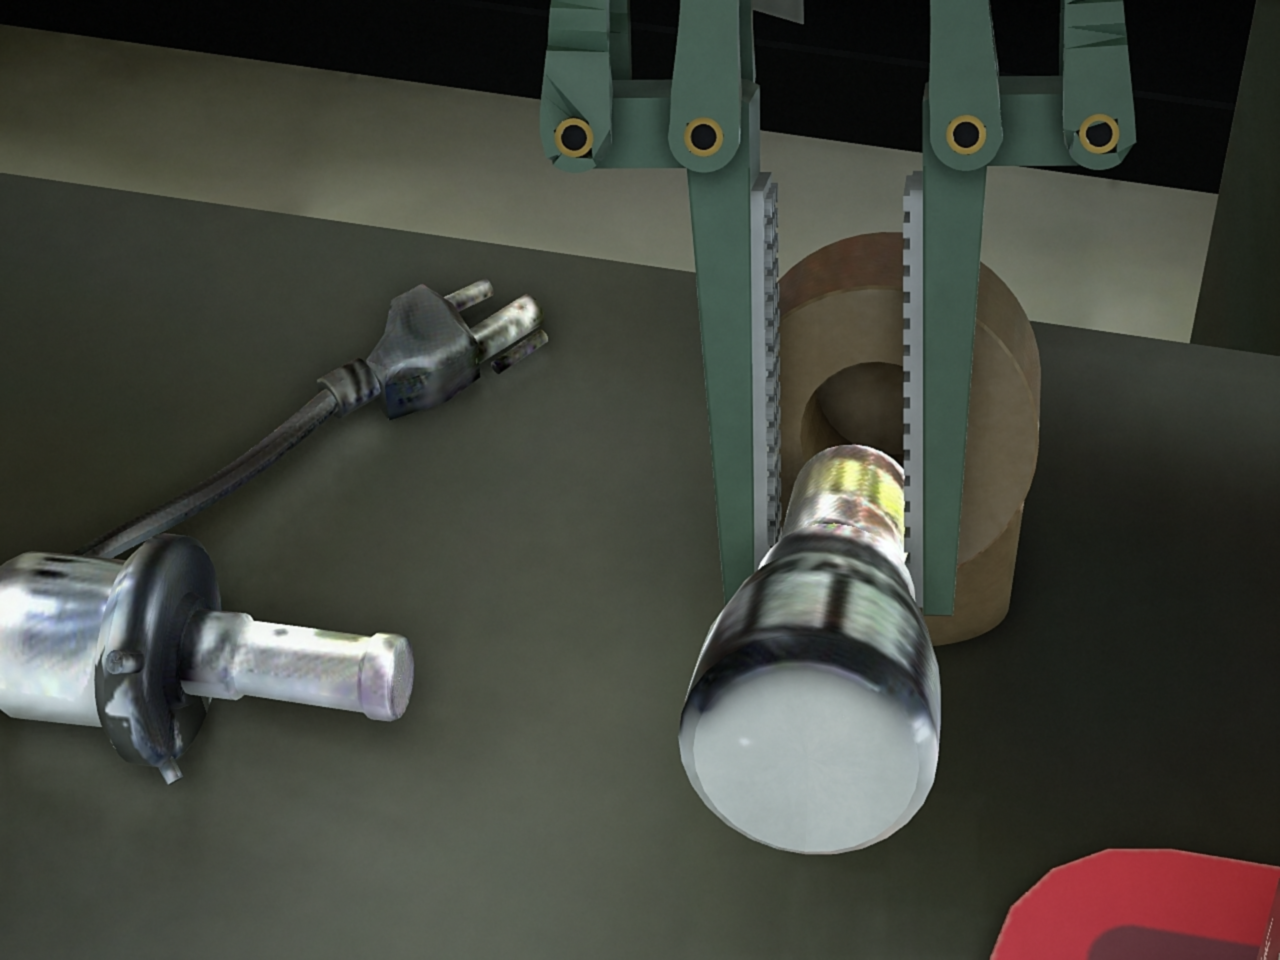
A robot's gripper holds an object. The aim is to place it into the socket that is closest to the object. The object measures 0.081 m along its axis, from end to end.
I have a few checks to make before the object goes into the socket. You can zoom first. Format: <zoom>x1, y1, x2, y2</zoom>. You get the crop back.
<zoom>560, 230, 1200, 870</zoom>
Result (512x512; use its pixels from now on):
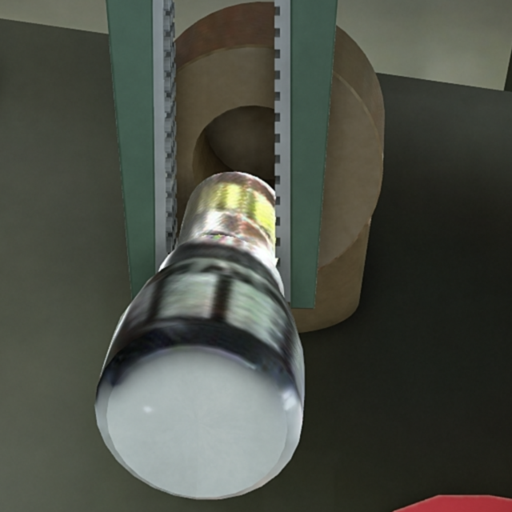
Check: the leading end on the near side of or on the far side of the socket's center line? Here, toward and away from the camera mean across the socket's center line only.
Far side
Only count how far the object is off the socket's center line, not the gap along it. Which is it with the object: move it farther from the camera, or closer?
Move it closer to the camera, 8.1 mm.
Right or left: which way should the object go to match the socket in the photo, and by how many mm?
Right, 2.3 mm
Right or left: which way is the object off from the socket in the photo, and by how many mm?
Left, 2.3 mm
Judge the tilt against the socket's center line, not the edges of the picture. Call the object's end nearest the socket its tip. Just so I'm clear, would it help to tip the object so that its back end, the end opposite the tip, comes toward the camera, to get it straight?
Yes
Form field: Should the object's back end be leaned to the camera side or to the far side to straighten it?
The back end should be leaned 8° to the camera side.
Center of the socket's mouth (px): [255, 167]
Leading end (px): [234, 216]
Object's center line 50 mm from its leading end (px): [211, 336]
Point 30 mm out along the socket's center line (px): [246, 214]
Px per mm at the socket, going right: 4.8
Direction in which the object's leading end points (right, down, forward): [0.15, -0.45, 0.88]
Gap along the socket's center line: 9.7 mm
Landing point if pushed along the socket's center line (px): [237, 200]
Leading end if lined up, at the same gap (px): [252, 181]
